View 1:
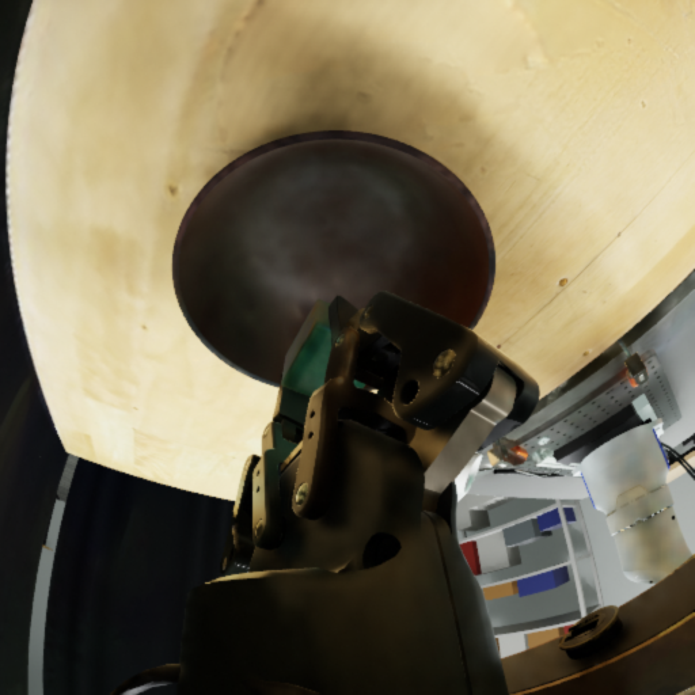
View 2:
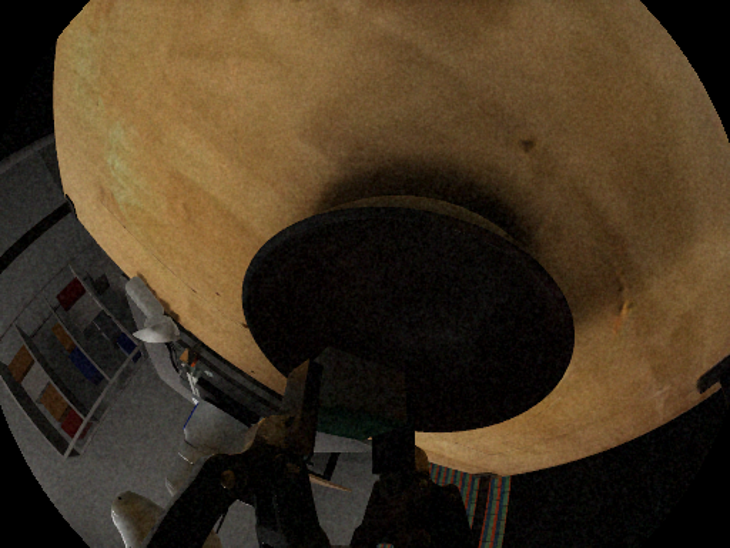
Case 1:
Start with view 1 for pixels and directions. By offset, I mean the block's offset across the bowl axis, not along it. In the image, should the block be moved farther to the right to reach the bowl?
Yes
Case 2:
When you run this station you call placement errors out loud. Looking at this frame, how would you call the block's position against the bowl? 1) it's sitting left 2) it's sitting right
1
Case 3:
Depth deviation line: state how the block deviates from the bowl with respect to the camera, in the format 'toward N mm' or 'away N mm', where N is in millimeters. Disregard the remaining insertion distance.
away 21 mm
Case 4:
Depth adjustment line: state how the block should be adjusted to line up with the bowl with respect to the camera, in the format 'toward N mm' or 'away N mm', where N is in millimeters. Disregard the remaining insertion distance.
toward 21 mm
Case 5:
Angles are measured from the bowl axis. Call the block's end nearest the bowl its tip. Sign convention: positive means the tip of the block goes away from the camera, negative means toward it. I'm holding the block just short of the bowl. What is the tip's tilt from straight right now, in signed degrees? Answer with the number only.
14
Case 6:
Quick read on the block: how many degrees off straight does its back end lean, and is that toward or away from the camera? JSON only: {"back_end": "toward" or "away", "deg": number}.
{"back_end": "toward", "deg": 14}
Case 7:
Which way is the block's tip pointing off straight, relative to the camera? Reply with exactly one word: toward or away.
away
